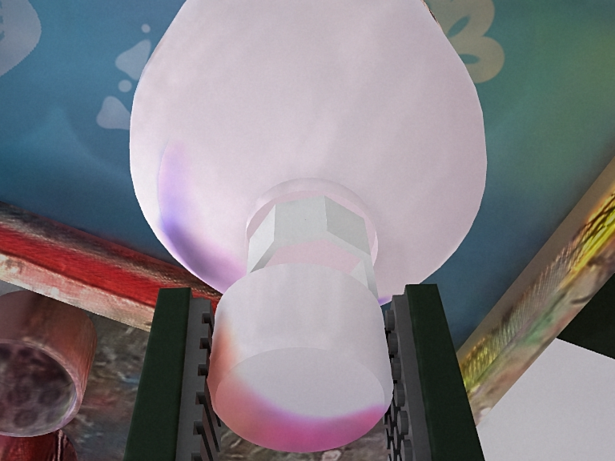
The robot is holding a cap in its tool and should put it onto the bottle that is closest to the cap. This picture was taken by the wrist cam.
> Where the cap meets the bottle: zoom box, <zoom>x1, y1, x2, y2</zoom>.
<zoom>170, 190, 420, 440</zoom>
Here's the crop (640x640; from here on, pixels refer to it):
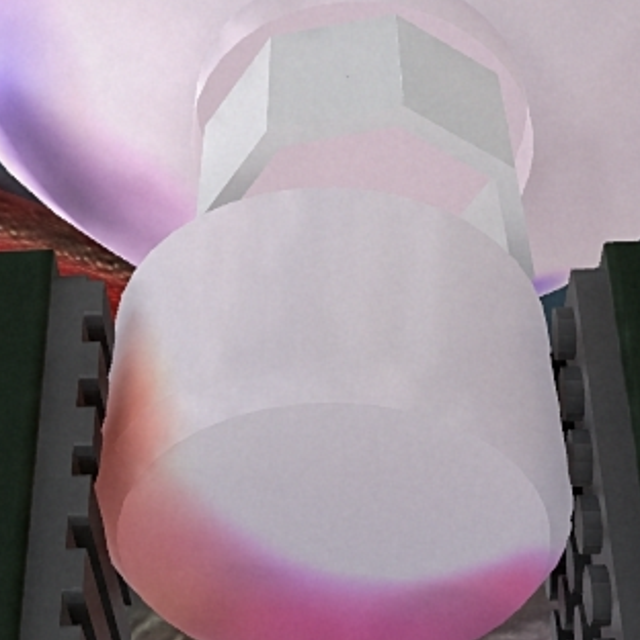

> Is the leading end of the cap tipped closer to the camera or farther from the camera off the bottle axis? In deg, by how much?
closer, 6°

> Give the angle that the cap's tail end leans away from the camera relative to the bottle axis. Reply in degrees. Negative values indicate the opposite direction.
6

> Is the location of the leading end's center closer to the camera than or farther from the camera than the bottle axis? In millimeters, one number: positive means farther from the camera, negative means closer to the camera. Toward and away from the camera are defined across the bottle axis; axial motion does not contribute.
4

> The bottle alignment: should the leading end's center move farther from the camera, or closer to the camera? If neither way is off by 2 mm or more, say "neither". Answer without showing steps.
closer

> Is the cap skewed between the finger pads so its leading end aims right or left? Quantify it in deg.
0°

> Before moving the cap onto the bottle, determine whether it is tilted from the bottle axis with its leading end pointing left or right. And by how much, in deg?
0°
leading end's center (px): (332, 346)
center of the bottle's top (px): (368, 251)
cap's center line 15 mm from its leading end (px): (337, 533)
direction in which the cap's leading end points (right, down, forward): [-0.03, -0.60, 0.80]
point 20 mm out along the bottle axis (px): (378, 463)
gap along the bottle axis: 5 mm
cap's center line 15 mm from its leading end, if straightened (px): (335, 514)
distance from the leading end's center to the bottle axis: 4 mm
